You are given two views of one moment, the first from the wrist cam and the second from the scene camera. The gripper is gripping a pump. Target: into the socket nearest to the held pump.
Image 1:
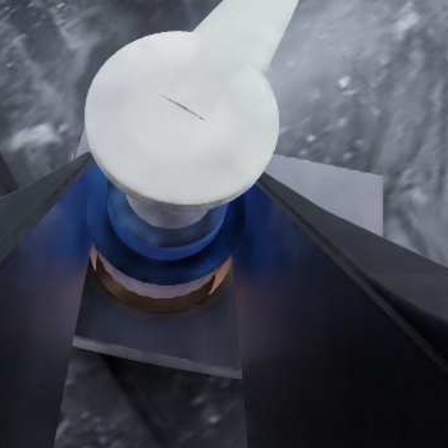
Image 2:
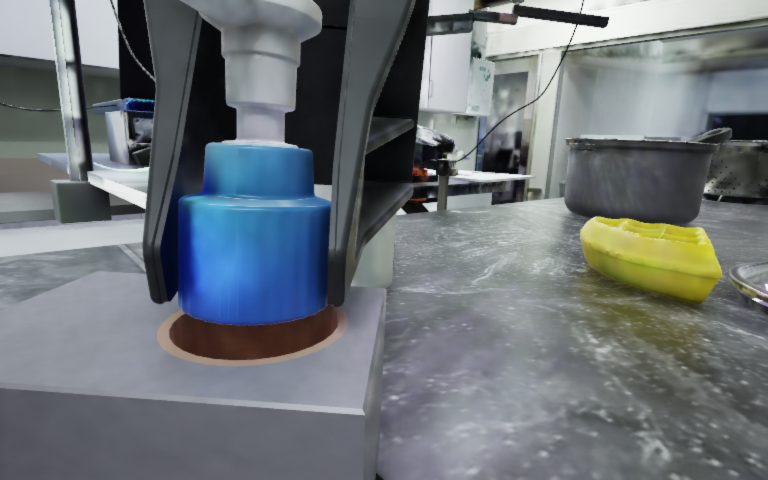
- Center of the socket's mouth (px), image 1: x=162, y=239
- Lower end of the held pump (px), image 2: x=258, y=300
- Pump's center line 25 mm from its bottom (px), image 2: x=259, y=180
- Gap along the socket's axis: 4.7 mm
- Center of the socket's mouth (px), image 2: x=258, y=321
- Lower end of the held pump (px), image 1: x=162, y=232
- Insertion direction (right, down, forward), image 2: [-0.04, 0.97, 0.22]
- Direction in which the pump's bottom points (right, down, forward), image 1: [-0.04, 0.44, 0.90]
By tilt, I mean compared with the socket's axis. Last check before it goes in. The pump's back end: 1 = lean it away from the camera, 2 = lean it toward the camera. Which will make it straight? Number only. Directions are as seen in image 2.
2
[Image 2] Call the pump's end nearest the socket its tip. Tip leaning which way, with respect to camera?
Toward the camera.
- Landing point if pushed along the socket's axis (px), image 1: x=161, y=238
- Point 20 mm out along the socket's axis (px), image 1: x=168, y=210
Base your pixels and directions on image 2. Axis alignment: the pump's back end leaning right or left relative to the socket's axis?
Right
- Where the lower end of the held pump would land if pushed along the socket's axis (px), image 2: x=259, y=321
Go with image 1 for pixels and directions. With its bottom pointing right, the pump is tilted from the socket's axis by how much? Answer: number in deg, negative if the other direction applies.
1
